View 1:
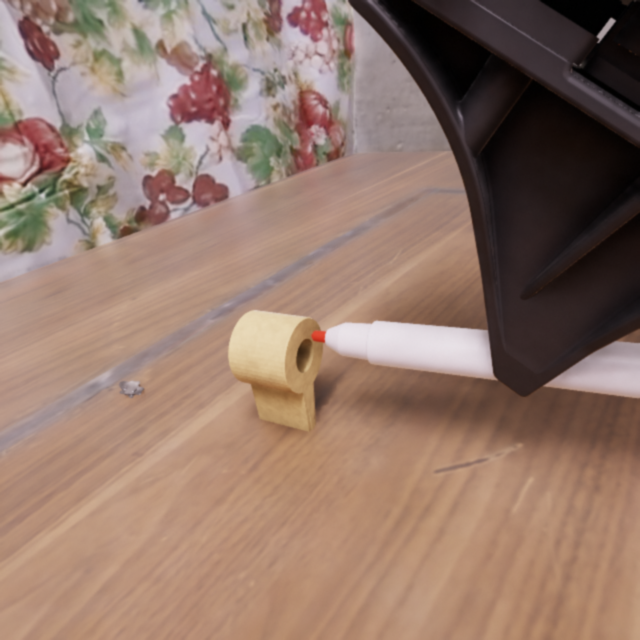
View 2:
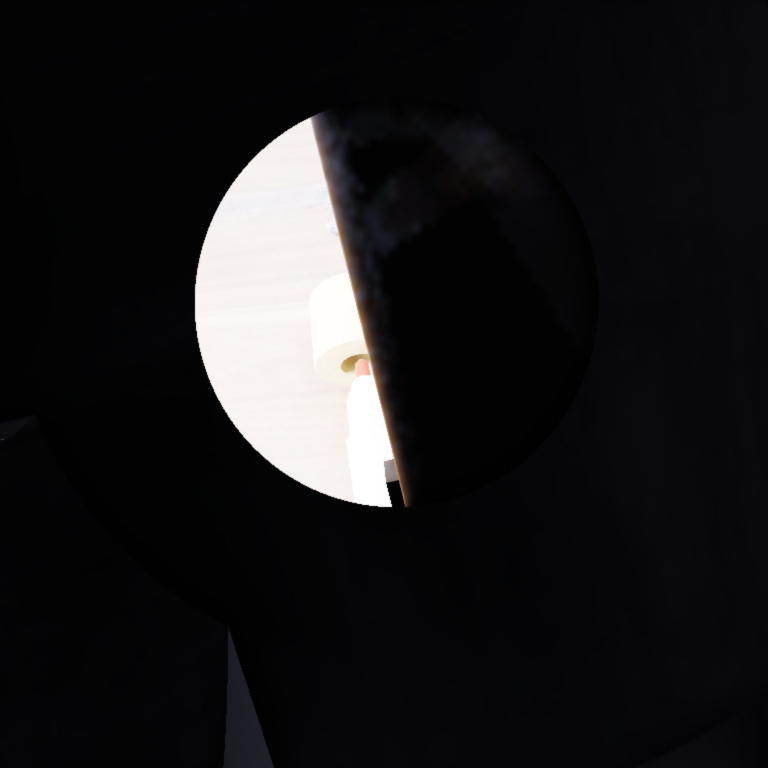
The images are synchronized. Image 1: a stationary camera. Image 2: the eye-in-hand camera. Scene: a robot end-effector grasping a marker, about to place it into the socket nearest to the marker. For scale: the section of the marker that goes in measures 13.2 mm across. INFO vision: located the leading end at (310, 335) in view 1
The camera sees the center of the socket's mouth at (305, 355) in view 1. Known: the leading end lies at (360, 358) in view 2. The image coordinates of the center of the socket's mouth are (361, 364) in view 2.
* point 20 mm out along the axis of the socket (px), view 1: (349, 363)
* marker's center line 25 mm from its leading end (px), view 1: (368, 341)
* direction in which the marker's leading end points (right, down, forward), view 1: [-0.89, -0.08, 0.44]
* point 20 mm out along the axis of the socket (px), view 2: (368, 418)
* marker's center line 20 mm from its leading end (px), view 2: (370, 414)
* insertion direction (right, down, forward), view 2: [-0.14, -0.88, 0.45]
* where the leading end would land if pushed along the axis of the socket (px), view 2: (359, 350)
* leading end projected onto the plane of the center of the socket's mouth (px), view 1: (303, 334)
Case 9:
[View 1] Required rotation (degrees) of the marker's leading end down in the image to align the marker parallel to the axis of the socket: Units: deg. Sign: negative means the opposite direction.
-2
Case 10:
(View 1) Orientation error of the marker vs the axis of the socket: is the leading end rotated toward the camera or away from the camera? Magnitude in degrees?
toward, 1°
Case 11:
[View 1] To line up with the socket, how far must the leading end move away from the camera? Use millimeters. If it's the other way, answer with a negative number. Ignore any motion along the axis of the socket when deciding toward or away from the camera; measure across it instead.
4.3
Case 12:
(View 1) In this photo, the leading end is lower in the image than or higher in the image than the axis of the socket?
higher
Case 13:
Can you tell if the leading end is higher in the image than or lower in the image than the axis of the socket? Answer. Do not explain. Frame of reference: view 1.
higher
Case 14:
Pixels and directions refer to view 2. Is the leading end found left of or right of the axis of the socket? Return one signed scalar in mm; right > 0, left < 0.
0.0
